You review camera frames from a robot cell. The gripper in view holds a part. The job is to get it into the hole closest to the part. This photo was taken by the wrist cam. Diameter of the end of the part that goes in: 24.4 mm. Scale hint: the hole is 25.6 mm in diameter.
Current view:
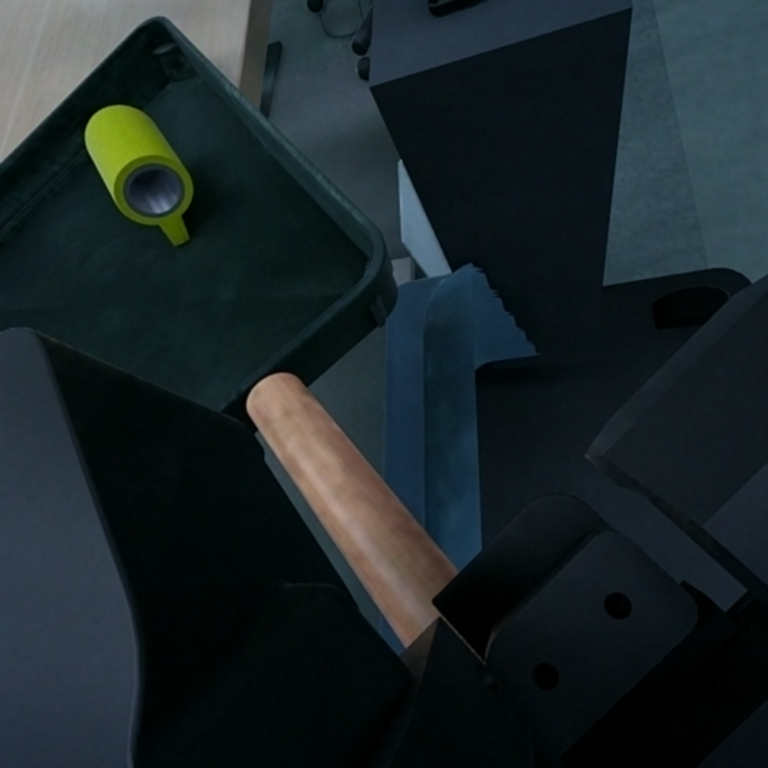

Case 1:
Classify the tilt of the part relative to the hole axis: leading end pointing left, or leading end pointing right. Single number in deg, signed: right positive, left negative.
-4
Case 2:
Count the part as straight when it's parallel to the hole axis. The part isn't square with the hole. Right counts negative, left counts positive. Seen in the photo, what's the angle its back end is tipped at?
-4°
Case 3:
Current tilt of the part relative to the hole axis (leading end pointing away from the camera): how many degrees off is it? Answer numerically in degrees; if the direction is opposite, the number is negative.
7
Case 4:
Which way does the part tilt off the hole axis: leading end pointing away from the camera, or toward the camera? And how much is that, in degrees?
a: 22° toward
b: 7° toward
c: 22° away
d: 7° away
d
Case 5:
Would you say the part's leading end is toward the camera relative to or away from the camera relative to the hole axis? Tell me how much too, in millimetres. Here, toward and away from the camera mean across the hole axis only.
away, 1.6 mm
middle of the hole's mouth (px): [155, 191]
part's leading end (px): [272, 394]
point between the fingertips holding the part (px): [480, 667]
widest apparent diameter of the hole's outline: 50 px
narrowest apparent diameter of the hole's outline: 44 px
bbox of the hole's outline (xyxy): [129, 168, 179, 213]
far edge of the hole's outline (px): [166, 210]
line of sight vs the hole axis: 33°
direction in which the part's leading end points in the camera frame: [-0.58, -0.61, 0.54]
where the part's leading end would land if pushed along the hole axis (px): [153, 195]
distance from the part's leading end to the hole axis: 2.4 mm
